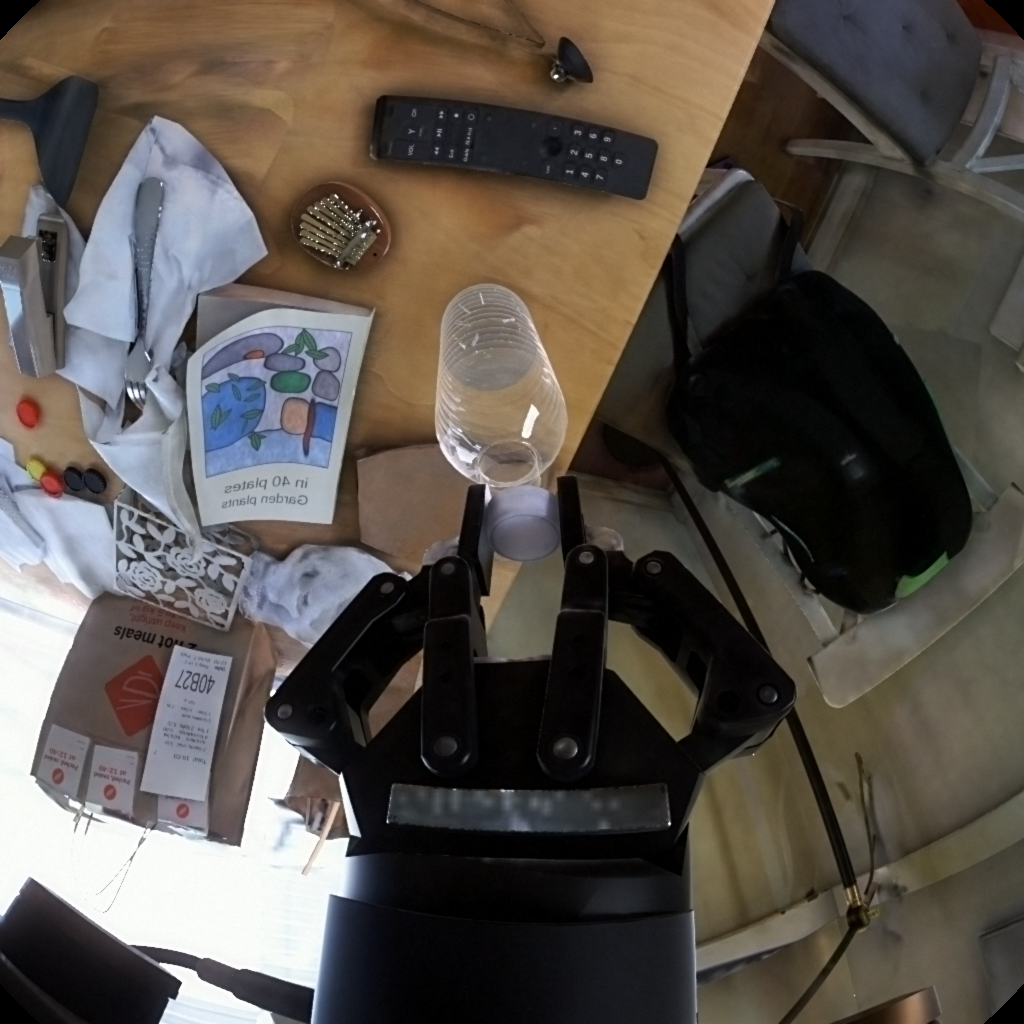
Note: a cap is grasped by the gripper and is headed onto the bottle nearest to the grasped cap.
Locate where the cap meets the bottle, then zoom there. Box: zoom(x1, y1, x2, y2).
zoom(440, 410, 620, 590)
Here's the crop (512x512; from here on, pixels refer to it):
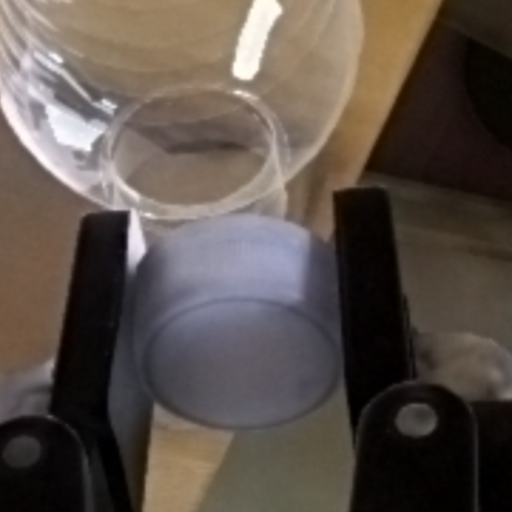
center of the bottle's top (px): (195, 167)
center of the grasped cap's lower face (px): (241, 296)
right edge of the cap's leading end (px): (353, 288)
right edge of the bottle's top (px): (290, 151)
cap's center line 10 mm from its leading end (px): (240, 354)
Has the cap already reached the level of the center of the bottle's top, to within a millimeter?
no
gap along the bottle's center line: 29 mm
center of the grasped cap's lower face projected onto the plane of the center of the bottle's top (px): (216, 159)
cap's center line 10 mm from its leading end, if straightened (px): (251, 351)
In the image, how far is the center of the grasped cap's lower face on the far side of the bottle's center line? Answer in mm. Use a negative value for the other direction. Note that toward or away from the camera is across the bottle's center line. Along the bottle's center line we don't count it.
-1
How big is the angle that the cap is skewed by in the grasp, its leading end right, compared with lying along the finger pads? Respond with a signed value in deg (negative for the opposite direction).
0
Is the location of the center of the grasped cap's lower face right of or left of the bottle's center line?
right
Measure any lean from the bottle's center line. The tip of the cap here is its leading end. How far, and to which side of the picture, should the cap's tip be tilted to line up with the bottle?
8° to the left
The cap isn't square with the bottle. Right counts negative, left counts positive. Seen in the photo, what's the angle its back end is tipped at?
8°
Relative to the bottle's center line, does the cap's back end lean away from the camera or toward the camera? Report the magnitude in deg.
away, 2 degrees
